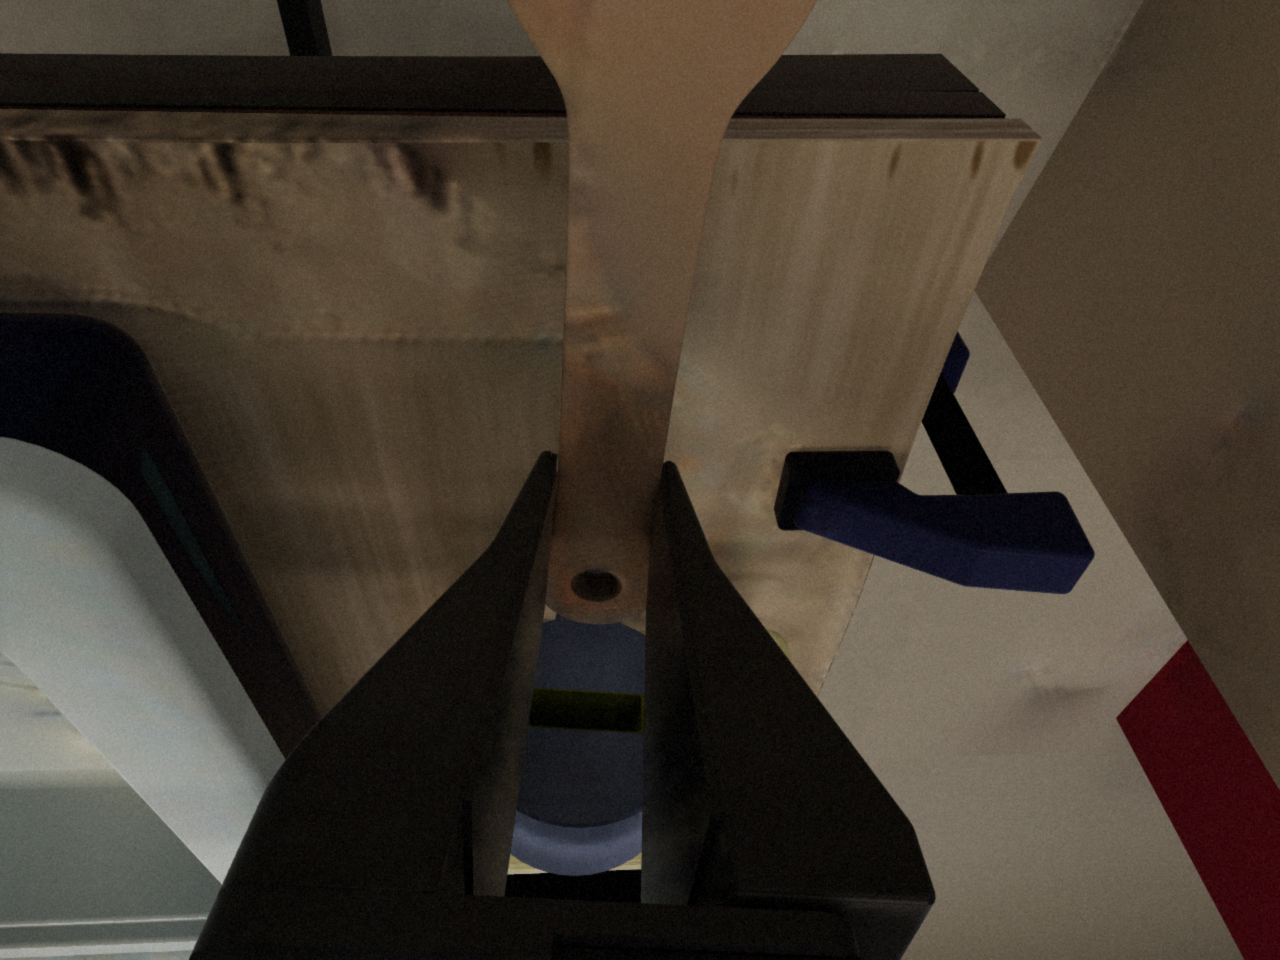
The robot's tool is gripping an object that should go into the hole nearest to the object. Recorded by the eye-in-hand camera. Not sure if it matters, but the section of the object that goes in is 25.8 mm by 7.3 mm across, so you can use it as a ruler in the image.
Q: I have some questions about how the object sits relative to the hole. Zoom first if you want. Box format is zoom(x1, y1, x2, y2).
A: zoom(340, 220, 900, 780)
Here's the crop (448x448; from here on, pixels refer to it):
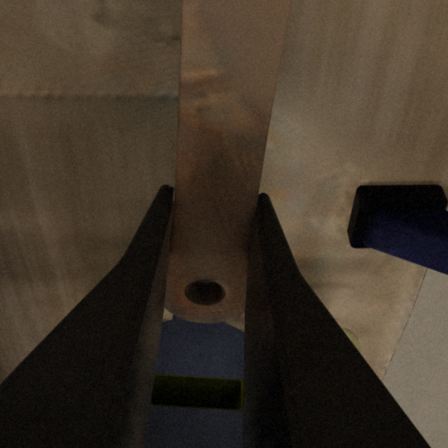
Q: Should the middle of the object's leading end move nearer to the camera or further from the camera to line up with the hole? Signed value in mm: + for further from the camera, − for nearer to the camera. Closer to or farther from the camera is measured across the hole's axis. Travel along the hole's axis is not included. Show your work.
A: Leading end at [202, 313], hole at [193, 391]
Gap along the axis ≈ 30.4 mm
Pushed straight in, it lands at [197, 373]
Its miss has a component of 18.9 px further from the camera
Scale that way ≈ 3.05 px/mm
Offset = 18.9 / 3.05 = 6.2 mm
Final answer: -6.2
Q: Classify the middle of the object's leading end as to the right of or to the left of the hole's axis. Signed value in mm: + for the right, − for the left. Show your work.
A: Leading end at [202, 313], hole at [193, 391]
Gap along the axis ≈ 30.4 mm
Pushed straight in, it lands at [197, 373]
Its miss has a component of 2.4 px to the right
Scale that way ≈ 3.39 px/mm
Offset = 2.4 / 3.39 = 0.7 mm
Final answer: 0.7
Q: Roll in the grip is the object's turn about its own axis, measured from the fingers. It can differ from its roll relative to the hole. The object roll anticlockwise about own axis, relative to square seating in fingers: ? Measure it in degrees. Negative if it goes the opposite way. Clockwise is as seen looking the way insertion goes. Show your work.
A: Across its leading end, its midline runs from [180, 311] to [224, 314]
Square in the fingers, that would run from [180, 311] to [224, 314]
So it's rolled about 0°
Final answer: 0
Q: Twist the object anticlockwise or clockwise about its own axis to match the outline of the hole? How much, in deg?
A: 0°
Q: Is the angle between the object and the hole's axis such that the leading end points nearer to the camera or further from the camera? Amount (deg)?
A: 1° nearer
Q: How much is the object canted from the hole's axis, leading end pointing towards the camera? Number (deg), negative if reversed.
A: 1
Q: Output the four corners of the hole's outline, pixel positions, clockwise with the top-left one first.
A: [147, 374], [241, 380], [240, 409], [143, 403]
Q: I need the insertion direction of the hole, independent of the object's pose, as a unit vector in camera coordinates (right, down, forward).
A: [-0.09, 0.71, 0.70]
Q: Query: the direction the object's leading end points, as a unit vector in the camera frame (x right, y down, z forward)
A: [-0.11, 0.72, 0.69]
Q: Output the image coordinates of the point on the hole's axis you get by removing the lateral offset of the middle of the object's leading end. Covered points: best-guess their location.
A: [198, 332]
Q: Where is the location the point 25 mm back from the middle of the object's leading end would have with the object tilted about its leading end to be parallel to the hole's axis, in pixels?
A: [208, 250]
